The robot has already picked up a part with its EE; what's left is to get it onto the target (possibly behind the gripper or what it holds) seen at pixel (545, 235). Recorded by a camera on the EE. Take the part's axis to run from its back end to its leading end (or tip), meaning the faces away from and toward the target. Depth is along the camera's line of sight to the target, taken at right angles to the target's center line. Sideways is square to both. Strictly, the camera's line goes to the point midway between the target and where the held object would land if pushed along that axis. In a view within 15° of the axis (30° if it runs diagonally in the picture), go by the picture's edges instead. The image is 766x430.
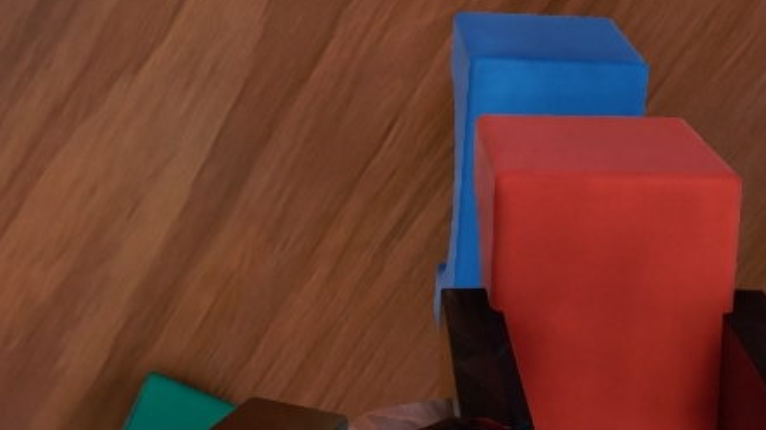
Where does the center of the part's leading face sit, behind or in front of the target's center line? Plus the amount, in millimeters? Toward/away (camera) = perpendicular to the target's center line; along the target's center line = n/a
Behind, 0.1 mm
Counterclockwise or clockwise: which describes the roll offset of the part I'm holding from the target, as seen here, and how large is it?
Counterclockwise, 2°.
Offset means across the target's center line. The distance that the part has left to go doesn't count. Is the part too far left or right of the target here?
left
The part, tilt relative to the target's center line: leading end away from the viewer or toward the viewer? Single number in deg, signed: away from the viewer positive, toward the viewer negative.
+6
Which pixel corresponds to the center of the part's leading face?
(569, 315)
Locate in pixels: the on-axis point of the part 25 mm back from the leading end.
(600, 393)
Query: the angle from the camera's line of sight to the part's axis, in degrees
24°
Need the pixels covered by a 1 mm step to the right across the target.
6.1
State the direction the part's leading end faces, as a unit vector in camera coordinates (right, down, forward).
[0.01, -0.20, 0.98]
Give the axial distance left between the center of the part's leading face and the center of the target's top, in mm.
26.4 mm
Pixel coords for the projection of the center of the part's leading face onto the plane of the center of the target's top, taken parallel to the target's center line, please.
(541, 237)
